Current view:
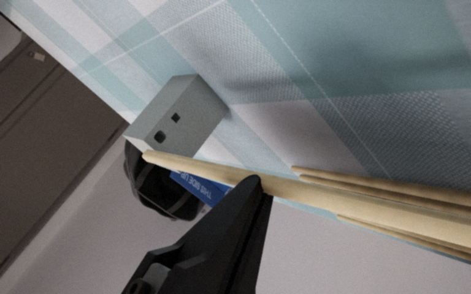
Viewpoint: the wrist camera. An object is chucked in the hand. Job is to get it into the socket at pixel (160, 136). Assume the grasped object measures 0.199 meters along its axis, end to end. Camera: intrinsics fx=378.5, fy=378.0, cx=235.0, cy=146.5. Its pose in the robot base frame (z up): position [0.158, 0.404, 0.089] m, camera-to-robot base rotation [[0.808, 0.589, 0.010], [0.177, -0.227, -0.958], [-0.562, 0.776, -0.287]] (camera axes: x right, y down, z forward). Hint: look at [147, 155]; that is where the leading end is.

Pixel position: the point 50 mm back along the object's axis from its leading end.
[193, 166]
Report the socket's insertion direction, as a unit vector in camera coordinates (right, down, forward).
[-0.57, -0.11, 0.81]
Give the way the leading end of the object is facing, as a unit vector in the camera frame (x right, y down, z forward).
[-0.55, -0.07, 0.83]
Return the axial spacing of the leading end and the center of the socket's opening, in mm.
26 mm
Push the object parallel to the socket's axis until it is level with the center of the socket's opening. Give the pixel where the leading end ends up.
[130, 149]
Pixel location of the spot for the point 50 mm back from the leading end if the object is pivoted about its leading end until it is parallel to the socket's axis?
[195, 171]
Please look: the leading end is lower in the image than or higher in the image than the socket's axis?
lower
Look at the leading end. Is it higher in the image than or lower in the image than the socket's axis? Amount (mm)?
lower, 12 mm
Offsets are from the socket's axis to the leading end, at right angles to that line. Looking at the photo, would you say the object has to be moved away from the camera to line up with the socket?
Yes
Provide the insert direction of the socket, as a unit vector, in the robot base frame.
[-0.52, -0.86, 0.00]
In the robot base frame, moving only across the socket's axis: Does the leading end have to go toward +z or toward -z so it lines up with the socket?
-z
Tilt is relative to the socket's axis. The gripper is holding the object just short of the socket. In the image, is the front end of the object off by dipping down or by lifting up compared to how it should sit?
down
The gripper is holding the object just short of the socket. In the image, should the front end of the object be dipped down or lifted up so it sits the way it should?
up
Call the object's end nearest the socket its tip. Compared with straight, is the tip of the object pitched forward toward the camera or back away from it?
The tip is pitched back away from the camera.
